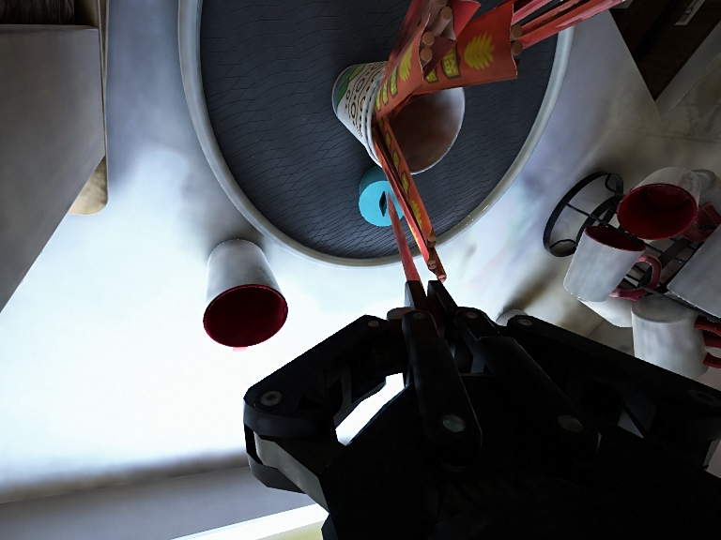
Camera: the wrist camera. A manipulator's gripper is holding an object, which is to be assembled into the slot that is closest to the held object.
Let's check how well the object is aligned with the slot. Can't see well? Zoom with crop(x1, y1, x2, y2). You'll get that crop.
crop(340, 160, 440, 260)
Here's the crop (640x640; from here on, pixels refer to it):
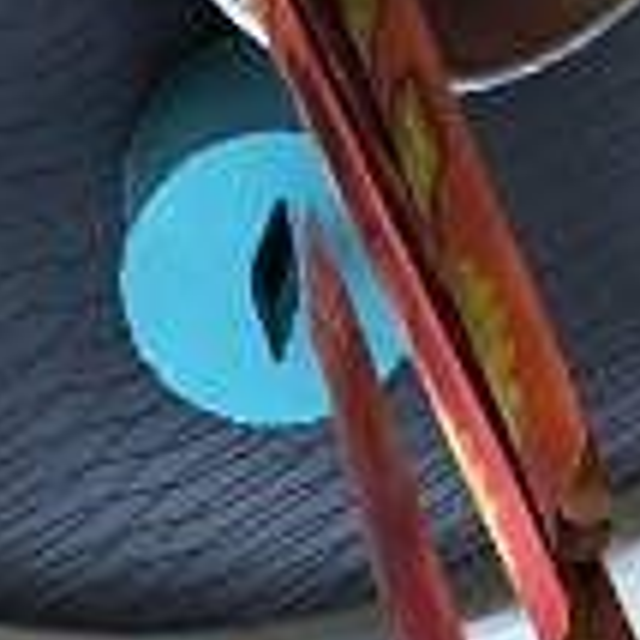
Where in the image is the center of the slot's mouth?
[275, 283]
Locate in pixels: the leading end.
[307, 270]
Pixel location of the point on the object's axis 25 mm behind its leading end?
[321, 315]
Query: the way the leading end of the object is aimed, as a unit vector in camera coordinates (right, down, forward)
[-0.01, -0.48, 0.88]
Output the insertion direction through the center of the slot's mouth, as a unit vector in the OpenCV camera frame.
[0.02, -0.53, 0.85]
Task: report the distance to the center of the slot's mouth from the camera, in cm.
36.3 cm
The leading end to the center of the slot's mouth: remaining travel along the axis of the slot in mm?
Unclear at this size: roughly 0 to 19 mm. A closer look would settle it.
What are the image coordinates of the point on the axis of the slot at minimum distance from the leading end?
[276, 292]
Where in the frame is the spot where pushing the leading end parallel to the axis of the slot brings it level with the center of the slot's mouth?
[305, 261]
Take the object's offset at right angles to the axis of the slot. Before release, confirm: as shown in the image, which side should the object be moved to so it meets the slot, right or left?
Left
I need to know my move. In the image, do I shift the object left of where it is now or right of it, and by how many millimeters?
Left of it, 5.7 mm
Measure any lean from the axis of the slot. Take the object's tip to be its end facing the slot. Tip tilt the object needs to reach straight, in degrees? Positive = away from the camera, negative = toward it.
-3°
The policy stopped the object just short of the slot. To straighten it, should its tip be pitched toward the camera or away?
Its tip should be pitched toward the camera.
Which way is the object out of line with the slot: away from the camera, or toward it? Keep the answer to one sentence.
It is out of line toward the camera.
